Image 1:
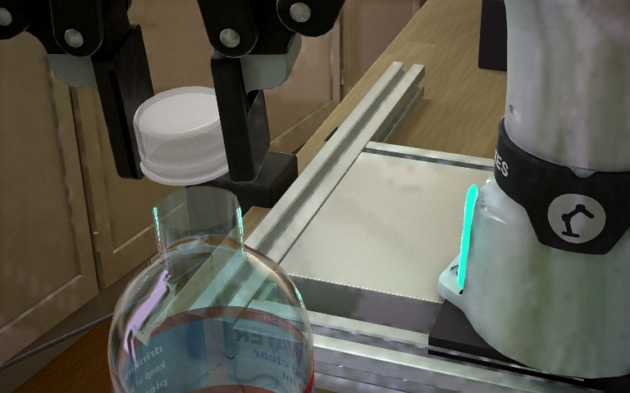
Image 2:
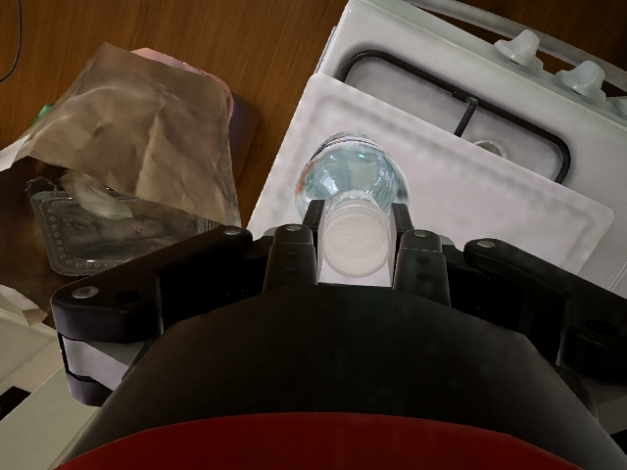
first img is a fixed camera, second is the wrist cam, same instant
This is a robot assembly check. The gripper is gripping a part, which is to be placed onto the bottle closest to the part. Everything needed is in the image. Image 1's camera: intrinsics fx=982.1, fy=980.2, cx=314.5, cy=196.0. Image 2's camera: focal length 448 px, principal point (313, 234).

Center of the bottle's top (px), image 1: (196, 207)
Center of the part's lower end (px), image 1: (191, 156)
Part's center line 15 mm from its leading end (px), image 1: (182, 109)
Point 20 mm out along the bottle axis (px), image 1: (190, 143)
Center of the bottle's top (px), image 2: (354, 223)
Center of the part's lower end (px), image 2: (356, 233)
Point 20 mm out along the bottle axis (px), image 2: (356, 235)
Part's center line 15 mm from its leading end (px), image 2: (355, 247)
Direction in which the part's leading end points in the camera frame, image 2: [0.11, -0.36, 0.93]
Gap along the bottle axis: 16.2 mm
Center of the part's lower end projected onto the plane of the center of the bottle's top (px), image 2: (355, 223)
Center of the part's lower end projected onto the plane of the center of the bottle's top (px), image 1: (197, 207)

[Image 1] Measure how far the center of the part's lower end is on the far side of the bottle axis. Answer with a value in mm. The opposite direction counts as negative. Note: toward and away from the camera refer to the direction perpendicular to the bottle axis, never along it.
-0.1

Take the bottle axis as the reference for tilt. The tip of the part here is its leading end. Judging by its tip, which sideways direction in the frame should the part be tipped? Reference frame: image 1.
Left

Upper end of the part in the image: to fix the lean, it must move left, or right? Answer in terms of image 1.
right

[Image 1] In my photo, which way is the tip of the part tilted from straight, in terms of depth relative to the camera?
Away from the camera

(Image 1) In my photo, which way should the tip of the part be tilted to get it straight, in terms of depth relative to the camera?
Toward the camera

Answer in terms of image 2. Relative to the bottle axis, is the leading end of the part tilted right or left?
Right

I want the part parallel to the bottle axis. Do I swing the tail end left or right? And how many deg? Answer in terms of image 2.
Right, 3°
